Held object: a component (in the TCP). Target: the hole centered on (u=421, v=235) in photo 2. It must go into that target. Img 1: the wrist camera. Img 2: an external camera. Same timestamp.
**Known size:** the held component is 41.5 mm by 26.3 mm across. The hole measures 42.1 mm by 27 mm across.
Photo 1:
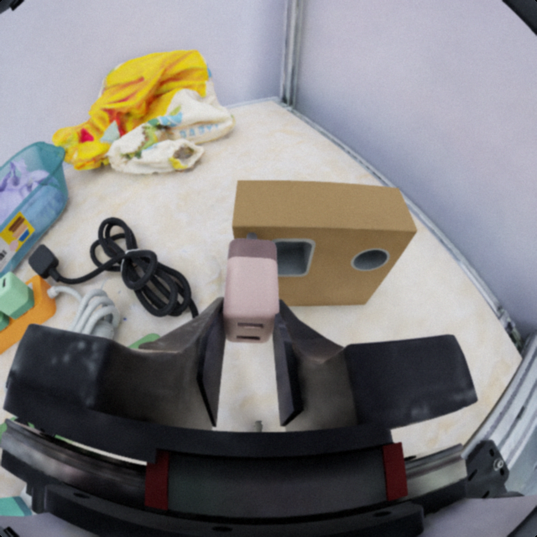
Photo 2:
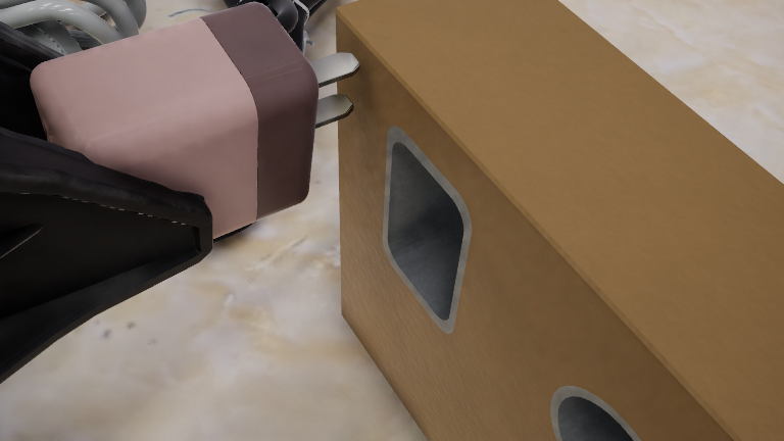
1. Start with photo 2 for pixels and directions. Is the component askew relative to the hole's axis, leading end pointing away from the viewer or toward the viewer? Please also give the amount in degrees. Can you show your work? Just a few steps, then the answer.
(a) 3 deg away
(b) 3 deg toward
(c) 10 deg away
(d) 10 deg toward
Leading end at (353, 81)
50 mm back along its center line: (130, 160)
If it were straight, that would be at (131, 166)
The difference has a component of 2.0 px toward the viewer
At about 0.83 px/mm, that's 2.0 / 0.83 = 2.4 mm
Its back end leans asin(2.4 / 50) = 3° that way, so its leading end points away from the viewer
Final answer: a
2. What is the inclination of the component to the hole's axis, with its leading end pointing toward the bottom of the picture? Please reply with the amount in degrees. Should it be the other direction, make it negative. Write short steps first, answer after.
Leading end at (353, 81)
50 mm back along its center line: (130, 160)
If it were straight, that would be at (131, 166)
The difference has a component of 4.2 px toward the top of the picture
At about 5.25 px/mm, that's 4.2 / 5.25 = 0.8 mm
Its back end leans asin(0.8 / 50) = 1° that way, so its leading end points toward the bottom of the picture
Final answer: 1
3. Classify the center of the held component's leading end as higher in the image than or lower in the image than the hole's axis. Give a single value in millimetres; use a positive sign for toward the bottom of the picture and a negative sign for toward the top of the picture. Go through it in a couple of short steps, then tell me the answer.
Leading end at (353, 81), hole at (421, 235)
Gap along the axis ≈ 1.9 mm
Pushed straight in, it lands at (360, 79)
Its miss has a component of 167.8 px toward the top of the picture
Scale that way ≈ 4.53 px/mm
Offset = 167.8 / 4.53 = 37.0 mm
Final answer: -37.0
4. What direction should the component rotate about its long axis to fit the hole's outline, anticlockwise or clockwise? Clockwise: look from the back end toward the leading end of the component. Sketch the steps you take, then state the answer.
Across its leading end, its midline runs from (346, 73) to (359, 90)
Matched to the hole, that would run from (346, 75) to (359, 88)
So it's rolled about 7° clockwise
Final answer: anticlockwise
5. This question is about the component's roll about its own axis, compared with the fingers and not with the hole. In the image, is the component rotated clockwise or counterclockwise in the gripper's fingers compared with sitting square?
clockwise
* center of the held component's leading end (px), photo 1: (251, 239)
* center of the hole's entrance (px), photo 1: (290, 259)
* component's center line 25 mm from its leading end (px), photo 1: (250, 272)
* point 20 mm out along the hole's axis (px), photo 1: (291, 283)
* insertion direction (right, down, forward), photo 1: [0.00, -0.85, 0.53]
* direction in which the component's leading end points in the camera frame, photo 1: [-0.02, -0.82, 0.57]
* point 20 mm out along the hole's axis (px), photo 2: (344, 272)
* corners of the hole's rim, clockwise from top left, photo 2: (393, 131), (466, 215), (447, 329), (386, 250)
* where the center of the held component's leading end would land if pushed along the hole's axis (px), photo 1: (251, 237)
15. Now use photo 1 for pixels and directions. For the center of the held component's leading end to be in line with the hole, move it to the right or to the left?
right
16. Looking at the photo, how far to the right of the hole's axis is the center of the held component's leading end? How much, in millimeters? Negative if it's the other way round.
-26.5
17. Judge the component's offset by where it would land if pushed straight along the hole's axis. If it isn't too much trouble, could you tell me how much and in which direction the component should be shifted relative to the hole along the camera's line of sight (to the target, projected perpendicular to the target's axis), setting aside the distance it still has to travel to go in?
26.1 mm away from the camera
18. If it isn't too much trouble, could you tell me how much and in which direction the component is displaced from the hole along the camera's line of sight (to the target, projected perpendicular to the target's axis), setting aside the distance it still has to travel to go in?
26.1 mm toward the camera
